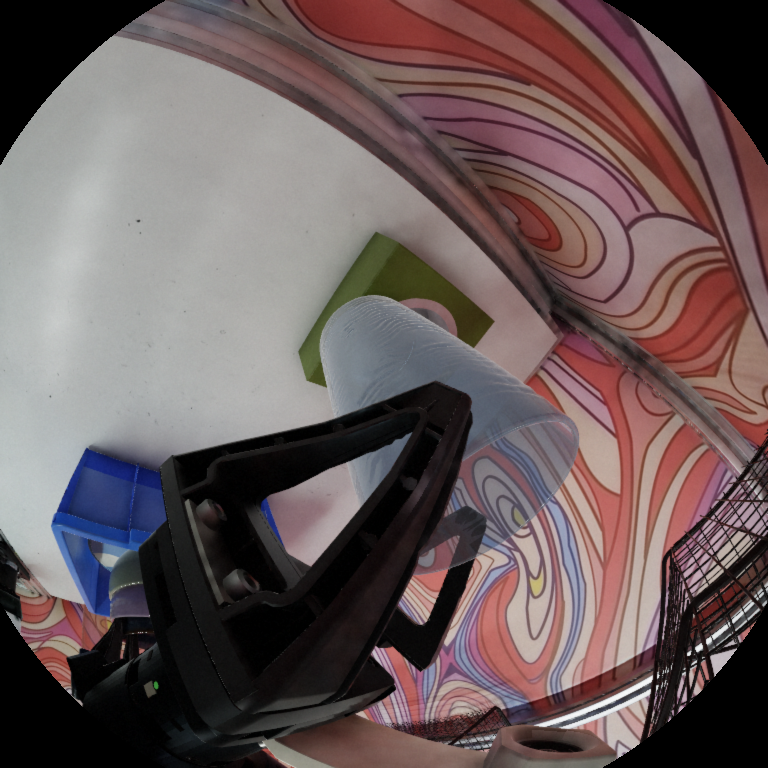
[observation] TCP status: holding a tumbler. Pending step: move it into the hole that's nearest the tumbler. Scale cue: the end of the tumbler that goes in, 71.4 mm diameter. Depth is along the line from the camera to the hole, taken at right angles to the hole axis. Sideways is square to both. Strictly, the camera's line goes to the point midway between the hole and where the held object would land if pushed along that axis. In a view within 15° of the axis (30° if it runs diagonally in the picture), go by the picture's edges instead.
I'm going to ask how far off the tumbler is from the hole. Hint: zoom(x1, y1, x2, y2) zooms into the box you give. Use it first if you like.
zoom(130, 130, 540, 540)
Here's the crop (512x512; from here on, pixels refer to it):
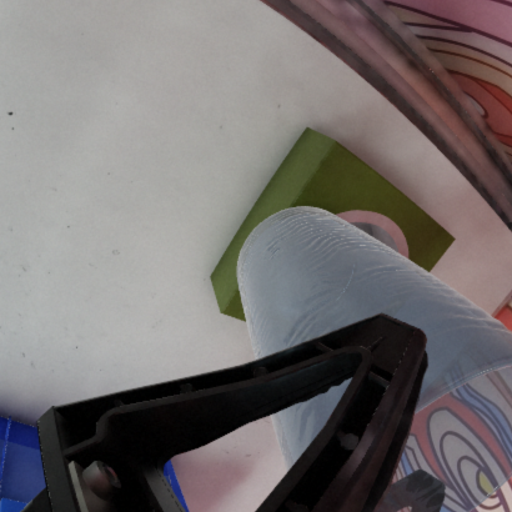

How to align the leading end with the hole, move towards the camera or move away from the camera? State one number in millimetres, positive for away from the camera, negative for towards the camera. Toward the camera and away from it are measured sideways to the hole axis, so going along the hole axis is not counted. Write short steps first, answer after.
Leading end at (298, 266), hole at (346, 278)
Gap along the axis ≈ 4.8 mm
Pushed straight in, it lands at (295, 261)
Its miss has a component of 44.0 px towards the camera
Scale that way ≈ 1.36 px/mm
Offset = 44.0 / 1.36 = 32.4 mm
So: 32.4

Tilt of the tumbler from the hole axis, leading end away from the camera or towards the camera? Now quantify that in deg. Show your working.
Leading end at (298, 266)
50 mm back along its center line: (331, 312)
If it were straight, that would be at (336, 321)
The difference has a component of 9.4 px towards the camera
At about 1.62 px/mm, that's 9.4 / 1.62 = 5.8 mm
Its back end leans asin(5.8 / 50) = 7° that way, so its leading end points away from the camera
So: 7° away
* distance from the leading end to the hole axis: 36.9 mm
